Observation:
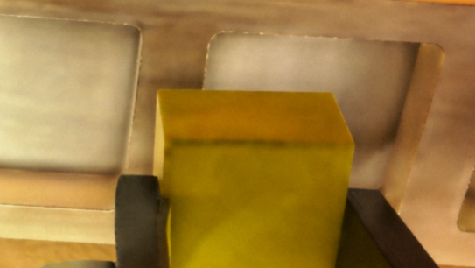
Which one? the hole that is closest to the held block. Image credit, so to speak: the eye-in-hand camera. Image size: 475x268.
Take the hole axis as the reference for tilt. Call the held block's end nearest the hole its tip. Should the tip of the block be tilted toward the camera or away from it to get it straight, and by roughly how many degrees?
Toward the camera, 2°
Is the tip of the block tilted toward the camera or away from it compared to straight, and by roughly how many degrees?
Away from the camera, 2°
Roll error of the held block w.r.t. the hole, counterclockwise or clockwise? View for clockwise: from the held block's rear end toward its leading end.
counterclockwise
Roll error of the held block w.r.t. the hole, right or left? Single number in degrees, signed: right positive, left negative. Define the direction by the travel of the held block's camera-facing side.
-3
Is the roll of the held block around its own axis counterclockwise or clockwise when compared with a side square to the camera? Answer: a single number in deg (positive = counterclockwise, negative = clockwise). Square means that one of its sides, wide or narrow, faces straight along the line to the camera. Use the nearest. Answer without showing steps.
-17
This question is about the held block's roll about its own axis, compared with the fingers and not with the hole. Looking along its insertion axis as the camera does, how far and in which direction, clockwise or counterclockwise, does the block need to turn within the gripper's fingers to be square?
It needs to turn 3° clockwise in the fingers.
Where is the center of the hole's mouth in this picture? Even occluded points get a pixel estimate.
(308, 134)
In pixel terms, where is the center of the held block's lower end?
(236, 174)
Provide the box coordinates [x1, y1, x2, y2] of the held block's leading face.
[148, 87, 333, 254]
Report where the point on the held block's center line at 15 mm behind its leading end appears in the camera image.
(249, 227)
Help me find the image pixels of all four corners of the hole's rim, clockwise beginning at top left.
(211, 28), (446, 43), (395, 229), (182, 216)
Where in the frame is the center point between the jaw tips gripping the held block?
(241, 228)
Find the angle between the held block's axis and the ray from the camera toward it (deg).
33°
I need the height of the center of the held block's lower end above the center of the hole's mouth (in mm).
11 mm
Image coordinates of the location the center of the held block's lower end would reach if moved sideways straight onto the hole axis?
(320, 168)
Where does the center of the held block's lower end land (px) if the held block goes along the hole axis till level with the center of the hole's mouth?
(228, 140)
